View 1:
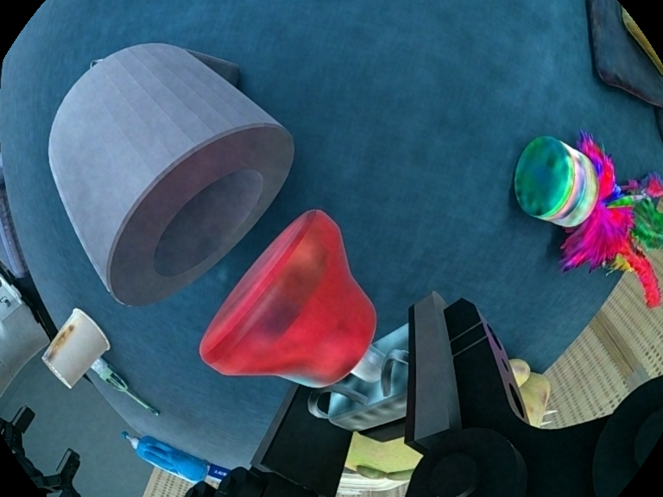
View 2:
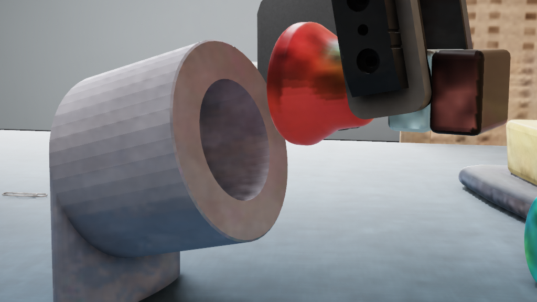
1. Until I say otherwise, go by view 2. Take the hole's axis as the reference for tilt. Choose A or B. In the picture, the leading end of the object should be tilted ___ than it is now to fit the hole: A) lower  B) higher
A
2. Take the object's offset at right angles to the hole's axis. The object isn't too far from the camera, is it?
Yes, it is.
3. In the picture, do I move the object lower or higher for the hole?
Move it lower in the picture.
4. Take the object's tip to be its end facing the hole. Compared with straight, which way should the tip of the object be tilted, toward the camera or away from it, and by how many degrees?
Toward the camera, 5.1°
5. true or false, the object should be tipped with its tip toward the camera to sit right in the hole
true
